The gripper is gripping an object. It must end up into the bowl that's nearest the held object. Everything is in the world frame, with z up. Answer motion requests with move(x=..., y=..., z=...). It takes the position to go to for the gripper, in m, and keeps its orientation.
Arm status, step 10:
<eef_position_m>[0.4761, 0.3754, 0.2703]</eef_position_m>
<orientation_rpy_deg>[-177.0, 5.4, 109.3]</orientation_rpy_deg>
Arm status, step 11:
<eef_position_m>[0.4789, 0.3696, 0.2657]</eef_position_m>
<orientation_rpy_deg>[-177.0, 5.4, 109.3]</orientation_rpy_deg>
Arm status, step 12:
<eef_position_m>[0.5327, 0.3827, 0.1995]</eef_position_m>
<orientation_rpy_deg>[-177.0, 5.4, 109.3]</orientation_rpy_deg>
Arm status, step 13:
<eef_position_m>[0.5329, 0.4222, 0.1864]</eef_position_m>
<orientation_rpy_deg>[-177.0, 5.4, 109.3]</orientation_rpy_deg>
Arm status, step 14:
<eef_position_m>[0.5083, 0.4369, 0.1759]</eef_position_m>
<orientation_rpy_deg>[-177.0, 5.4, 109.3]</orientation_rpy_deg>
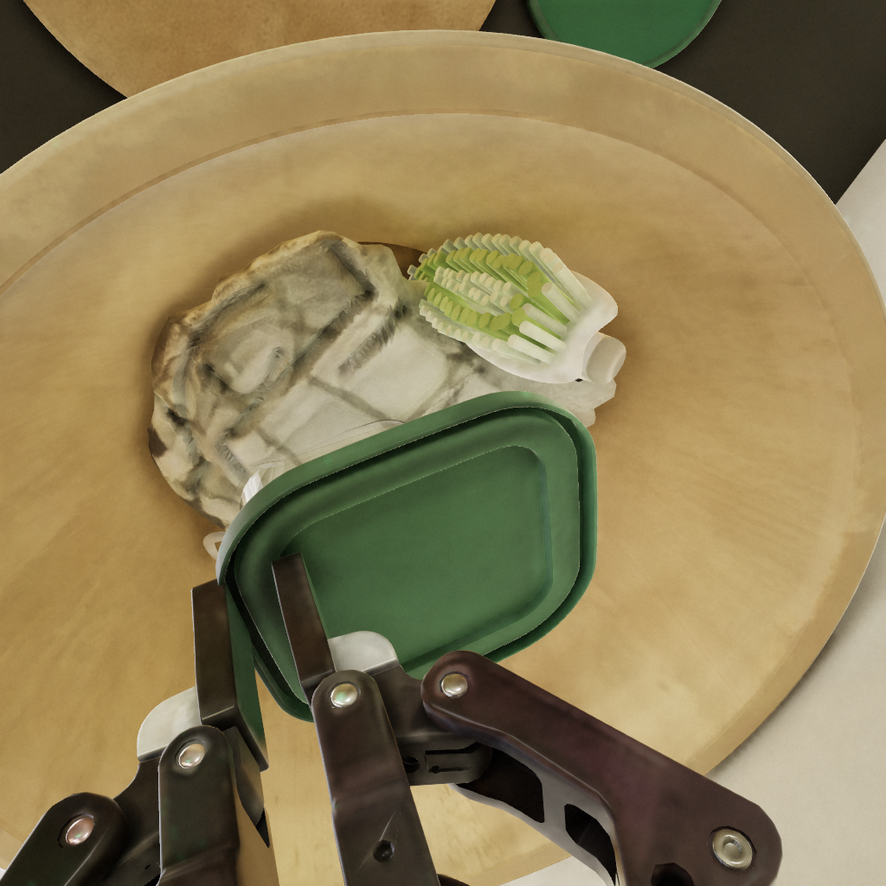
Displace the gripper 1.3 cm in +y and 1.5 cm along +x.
move(x=0.5233, y=0.4499, z=0.1759)
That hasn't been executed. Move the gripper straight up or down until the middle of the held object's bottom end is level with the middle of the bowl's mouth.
move(x=0.5083, y=0.4369, z=0.1626)
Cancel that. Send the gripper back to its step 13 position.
move(x=0.5329, y=0.4222, z=0.1864)
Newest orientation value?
[-177.0, 5.4, 109.3]
